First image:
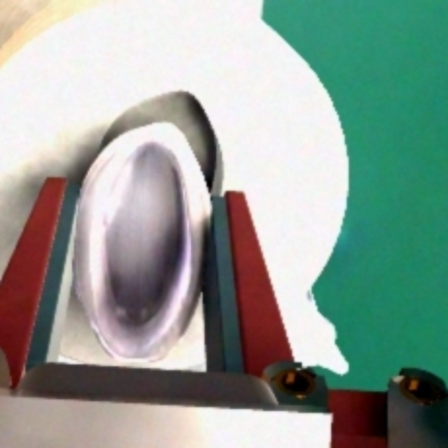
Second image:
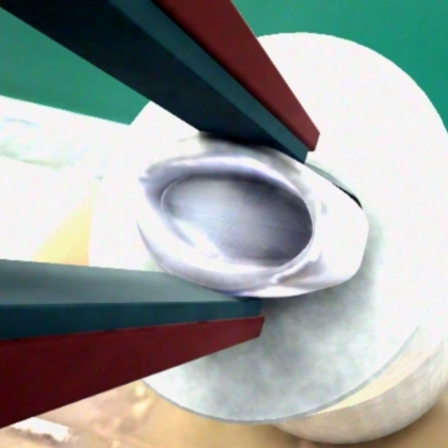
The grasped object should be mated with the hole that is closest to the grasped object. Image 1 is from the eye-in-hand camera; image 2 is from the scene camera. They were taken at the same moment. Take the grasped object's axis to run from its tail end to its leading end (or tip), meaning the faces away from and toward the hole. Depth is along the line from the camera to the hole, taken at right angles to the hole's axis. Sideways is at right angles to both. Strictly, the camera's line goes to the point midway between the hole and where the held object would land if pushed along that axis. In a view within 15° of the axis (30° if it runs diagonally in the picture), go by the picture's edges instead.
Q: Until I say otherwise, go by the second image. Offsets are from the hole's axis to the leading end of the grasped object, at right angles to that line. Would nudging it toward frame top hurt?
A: No
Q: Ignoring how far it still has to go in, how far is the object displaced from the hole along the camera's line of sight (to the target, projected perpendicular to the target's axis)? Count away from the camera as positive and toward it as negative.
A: -6.4 mm
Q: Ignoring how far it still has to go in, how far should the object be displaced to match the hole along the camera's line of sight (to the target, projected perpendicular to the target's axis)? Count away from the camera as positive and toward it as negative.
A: +6.4 mm
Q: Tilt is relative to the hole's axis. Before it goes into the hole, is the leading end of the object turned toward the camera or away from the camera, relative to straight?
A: toward
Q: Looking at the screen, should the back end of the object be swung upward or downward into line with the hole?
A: upward
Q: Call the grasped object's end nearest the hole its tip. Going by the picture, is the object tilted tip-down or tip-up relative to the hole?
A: tip-up
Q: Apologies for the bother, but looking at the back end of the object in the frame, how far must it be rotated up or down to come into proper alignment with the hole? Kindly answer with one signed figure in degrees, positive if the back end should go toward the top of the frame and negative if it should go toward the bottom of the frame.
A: +7°
